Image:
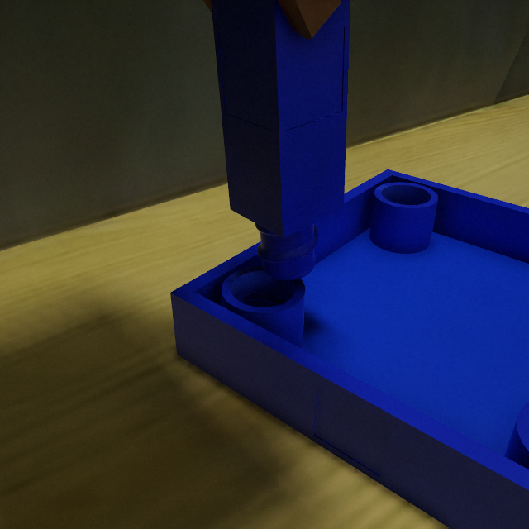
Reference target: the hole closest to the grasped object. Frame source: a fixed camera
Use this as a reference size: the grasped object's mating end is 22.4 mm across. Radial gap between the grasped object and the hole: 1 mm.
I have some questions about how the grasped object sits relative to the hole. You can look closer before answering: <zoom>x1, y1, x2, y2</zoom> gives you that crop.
<zoom>150, 20, 450, 320</zoom>
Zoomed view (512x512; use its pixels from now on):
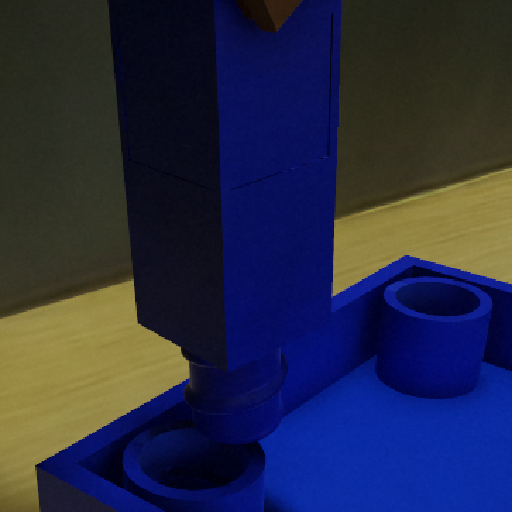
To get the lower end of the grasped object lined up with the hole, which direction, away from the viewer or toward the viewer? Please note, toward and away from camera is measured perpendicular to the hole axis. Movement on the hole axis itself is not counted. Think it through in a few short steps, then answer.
Lower end at (237, 420), hole at (194, 457)
Gap along the axis ≈ 2.9 mm
Pushed straight in, it lands at (237, 431)
Its miss has a component of 26.7 px away from the viewer
Scale that way ≈ 2.43 px/mm
Offset = 26.7 / 2.43 = 11.0 mm
Answer: Toward
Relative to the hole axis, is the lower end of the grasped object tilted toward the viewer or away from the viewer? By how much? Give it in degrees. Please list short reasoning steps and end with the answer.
If it were straight, the grasped object would be seen about 58° from end-on
It's seen about 56° from end-on
Its top leans 58 - 56 = 2° toward the viewer, so its lower end points away from the viewer
Answer: 2° away
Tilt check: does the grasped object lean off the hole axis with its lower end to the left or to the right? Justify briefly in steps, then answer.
Lower end at (237, 420)
50 mm back along its center line: (231, 211)
If it were straight, that would be at (242, 209)
The difference has a component of 11.9 px to the left
At about 5.0 px/mm, that's 11.9 / 5.0 = 2.4 mm
Its top leans asin(2.4 / 50) = 3° that way, so its lower end points to the right
Answer: Right
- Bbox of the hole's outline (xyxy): [138, 428, 249, 490]
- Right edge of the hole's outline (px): (250, 458)
